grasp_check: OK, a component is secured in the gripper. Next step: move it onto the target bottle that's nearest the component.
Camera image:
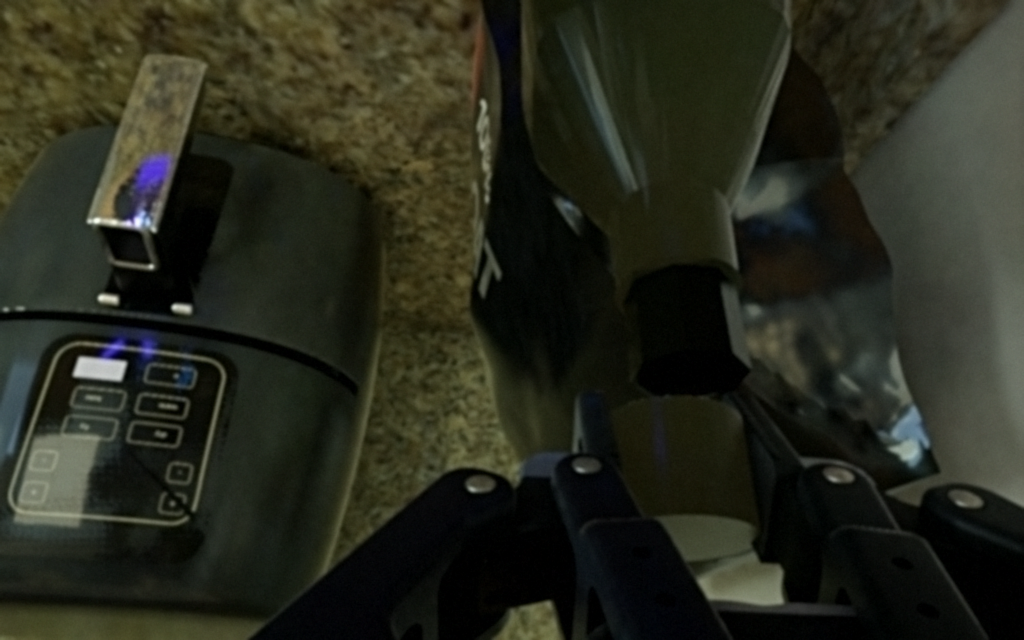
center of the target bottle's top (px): [690, 377]
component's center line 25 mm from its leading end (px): [680, 537]
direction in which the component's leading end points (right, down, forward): [0.04, -0.83, 0.56]
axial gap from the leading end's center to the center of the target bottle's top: 9 mm
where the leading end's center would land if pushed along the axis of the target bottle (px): [664, 389]

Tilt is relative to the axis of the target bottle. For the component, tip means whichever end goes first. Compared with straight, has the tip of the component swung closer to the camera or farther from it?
farther

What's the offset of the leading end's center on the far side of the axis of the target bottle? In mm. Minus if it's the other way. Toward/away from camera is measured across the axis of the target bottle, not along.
5

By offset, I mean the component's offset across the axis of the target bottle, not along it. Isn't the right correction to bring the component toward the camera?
Yes

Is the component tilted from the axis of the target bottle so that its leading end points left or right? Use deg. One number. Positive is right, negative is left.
1

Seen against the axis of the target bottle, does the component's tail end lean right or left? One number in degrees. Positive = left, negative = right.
1
